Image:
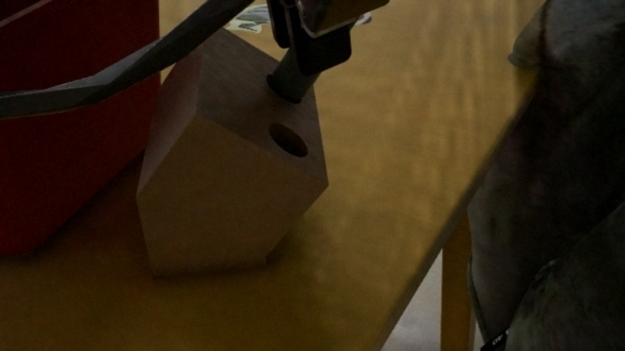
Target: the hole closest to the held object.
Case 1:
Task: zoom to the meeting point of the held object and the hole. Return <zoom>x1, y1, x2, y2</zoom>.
<zoom>240, 50, 340, 150</zoom>
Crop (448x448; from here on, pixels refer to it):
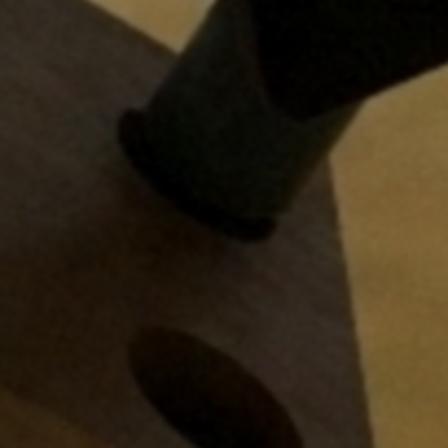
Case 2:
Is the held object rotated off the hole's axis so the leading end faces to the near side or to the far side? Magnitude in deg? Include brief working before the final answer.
Leading end at [212, 167]
10 mm back along its center line: [269, 83]
If it were straight, that would be at [277, 85]
The difference has a component of 2.5 px to the near side
At about 3.96 px/mm, that's 2.5 / 3.96 = 0.6 mm
Its rear end leans asin(0.6 / 10) = 3° that way, so its leading end points to the far side
Final answer: far side, 3°
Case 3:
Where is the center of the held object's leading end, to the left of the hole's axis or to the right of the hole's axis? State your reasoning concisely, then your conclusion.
Leading end at [212, 167], hole at [196, 175]
Gap along the axis ≈ 0.9 mm
Pushed straight in, it lands at [206, 175]
Its miss has a component of 8.0 px right
Scale that way ≈ 11.2 px/mm
Offset = 8.0 / 11.2 = 0.7 mm
Final answer: right
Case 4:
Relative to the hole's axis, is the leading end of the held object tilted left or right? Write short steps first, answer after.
Leading end at [212, 167]
10 mm back along its center line: [269, 83]
If it were straight, that would be at [277, 85]
The difference has a component of 7.4 px left
At about 11.38 px/mm, that's 7.4 / 11.38 = 0.7 mm
Its rear end leans asin(0.7 / 10) = 4° that way, so its leading end points right
Final answer: right
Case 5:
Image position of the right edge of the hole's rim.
[274, 235]
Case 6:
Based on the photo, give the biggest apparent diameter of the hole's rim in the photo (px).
195 px
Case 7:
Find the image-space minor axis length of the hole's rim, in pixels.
74 px
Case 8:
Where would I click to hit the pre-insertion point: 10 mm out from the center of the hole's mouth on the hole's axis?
[261, 92]
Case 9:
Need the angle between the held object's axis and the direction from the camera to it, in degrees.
64°
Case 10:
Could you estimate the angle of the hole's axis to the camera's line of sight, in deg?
68°
